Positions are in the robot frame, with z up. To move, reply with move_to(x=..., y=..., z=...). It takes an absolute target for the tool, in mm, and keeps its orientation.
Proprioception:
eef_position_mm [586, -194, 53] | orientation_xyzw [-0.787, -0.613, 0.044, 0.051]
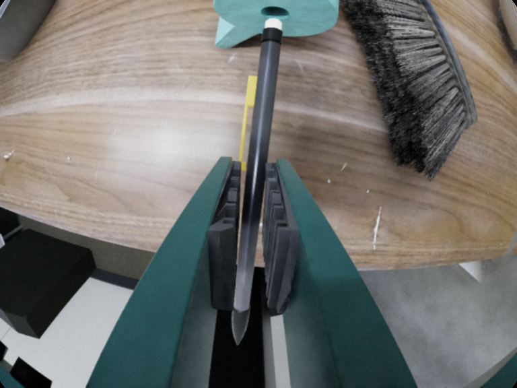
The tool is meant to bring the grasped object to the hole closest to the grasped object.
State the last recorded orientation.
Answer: [-0.787, -0.613, 0.044, 0.051]

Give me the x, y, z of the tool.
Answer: [586, -194, 53]

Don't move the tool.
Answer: move_to(x=586, y=-194, z=53)
